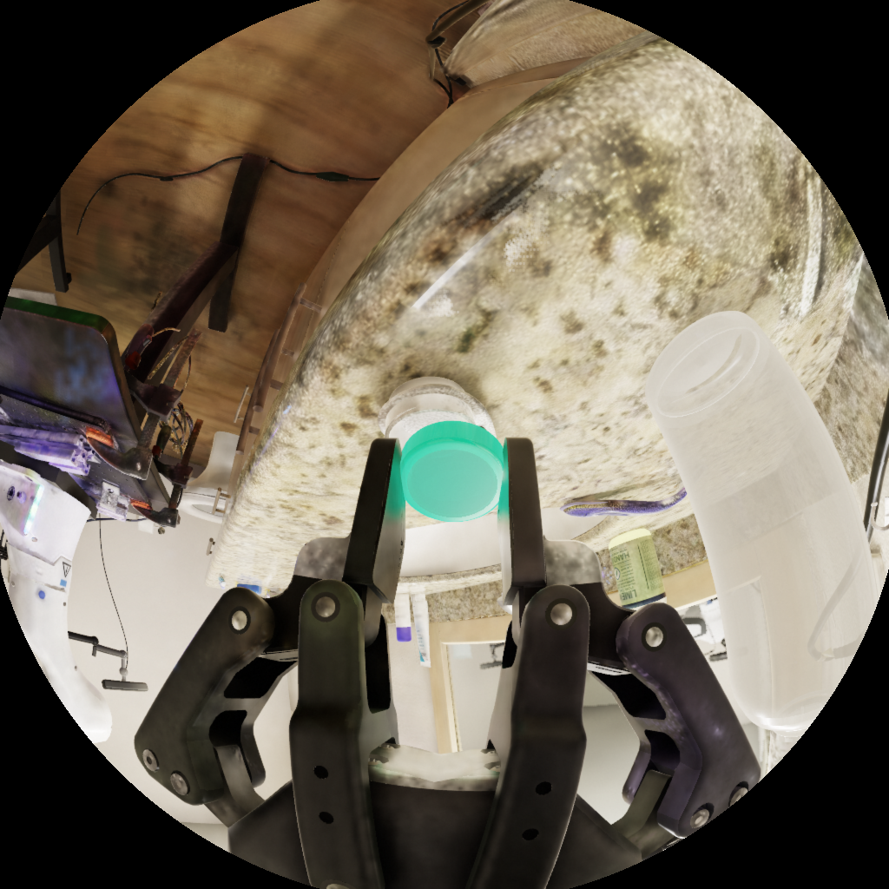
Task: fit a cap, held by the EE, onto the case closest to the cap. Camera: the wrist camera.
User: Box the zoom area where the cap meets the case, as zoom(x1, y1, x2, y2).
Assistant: zoom(340, 350, 540, 550)
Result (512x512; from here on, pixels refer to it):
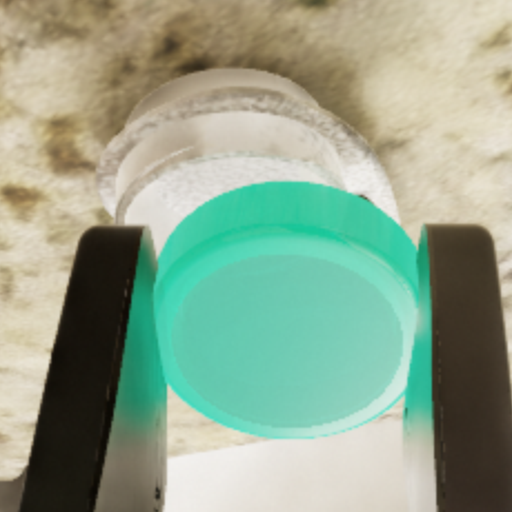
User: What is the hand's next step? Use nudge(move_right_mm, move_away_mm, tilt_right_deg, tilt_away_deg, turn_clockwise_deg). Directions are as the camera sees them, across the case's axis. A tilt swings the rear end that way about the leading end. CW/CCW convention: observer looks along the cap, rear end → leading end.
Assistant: nudge(-5.6, -1.1, 8, 26, 0)
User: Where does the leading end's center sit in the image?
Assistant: [290, 298]
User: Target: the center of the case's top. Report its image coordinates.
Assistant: [232, 223]
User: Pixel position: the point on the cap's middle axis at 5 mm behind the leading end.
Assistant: [288, 326]
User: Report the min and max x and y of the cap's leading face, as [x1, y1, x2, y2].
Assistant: [154, 178, 428, 396]
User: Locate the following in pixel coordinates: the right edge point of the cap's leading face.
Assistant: [428, 293]
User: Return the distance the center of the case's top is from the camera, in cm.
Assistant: 9.6 cm
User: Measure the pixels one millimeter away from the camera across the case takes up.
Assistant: 4.5
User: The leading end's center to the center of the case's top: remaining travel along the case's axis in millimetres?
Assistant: 10 mm
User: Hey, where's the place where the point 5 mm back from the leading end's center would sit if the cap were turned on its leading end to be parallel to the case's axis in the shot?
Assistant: [295, 338]
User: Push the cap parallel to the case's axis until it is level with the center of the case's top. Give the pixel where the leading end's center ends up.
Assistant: [280, 222]
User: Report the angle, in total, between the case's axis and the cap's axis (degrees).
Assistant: 26.9
